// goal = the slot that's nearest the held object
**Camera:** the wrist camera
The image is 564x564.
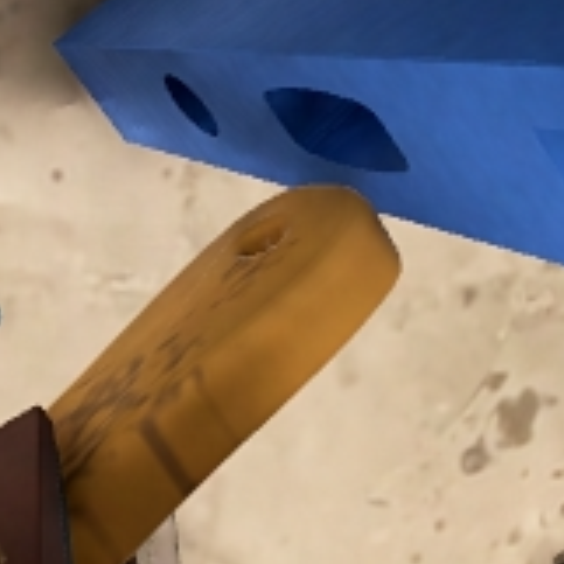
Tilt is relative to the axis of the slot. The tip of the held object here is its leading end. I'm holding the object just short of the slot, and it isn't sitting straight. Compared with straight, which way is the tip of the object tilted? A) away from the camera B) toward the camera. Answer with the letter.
A
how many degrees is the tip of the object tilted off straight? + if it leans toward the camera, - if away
-16°
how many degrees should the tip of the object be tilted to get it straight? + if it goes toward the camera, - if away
+16°
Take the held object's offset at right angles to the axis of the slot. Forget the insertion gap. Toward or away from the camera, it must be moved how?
Toward the camera
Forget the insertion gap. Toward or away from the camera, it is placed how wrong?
Too far away from the camera
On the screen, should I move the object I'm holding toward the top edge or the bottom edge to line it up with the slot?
top
